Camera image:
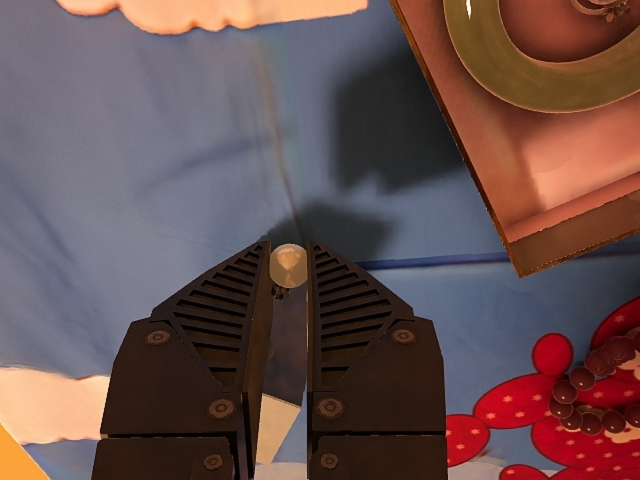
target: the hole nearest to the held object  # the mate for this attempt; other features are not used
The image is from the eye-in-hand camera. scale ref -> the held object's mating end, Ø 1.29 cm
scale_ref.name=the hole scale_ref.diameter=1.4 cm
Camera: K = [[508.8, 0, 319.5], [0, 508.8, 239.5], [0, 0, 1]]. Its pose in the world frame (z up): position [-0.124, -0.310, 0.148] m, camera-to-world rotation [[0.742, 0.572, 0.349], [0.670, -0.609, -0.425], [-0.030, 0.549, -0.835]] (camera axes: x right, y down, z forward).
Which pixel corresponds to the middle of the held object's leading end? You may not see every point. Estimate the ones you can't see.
[276, 298]
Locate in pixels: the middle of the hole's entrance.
[254, 346]
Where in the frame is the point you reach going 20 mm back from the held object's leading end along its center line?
[294, 254]
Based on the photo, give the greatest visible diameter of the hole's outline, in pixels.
42 px
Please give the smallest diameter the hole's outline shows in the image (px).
30 px
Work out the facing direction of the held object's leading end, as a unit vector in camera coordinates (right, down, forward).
[-0.33, 0.74, 0.59]
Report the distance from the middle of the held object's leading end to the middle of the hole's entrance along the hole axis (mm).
19.4 mm
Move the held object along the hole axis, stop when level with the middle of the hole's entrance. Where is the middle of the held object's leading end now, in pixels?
[258, 338]
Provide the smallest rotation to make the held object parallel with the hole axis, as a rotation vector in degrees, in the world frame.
[-4, -2, -1]
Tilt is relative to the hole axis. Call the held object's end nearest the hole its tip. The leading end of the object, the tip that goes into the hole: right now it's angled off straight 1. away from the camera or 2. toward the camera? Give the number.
1
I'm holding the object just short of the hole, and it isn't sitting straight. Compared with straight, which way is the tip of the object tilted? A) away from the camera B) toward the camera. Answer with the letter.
A
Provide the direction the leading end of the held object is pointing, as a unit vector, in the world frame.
[0.38, -0.92, -0.08]
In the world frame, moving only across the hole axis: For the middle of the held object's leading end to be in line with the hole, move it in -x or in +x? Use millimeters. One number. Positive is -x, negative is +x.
0.9
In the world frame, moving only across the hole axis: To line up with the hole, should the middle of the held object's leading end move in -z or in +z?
+z
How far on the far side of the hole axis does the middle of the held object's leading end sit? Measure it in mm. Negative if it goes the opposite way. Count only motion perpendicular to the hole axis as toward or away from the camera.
4.0
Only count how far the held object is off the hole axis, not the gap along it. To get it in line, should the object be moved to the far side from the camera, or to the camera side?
To the camera side, 4.0 mm.
